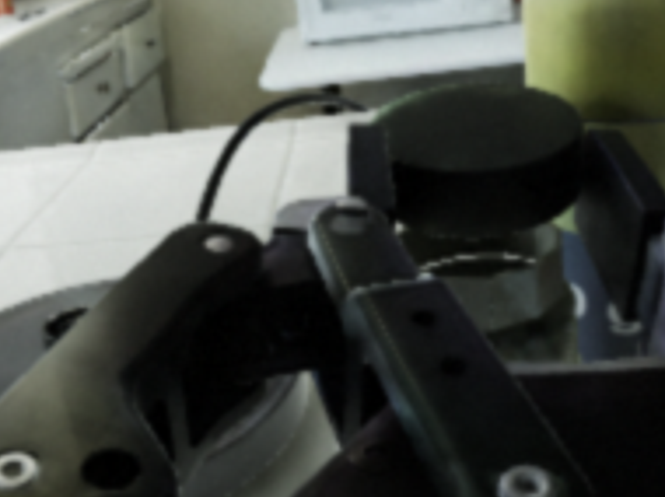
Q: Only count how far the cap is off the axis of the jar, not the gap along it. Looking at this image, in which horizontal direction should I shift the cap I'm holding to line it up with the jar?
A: To the left.
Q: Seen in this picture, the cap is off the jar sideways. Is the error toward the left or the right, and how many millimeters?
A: Toward the right, 2 mm
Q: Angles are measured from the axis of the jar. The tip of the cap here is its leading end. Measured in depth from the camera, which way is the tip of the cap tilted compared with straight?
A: Away from the camera
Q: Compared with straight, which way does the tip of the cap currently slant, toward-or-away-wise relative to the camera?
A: Away from the camera
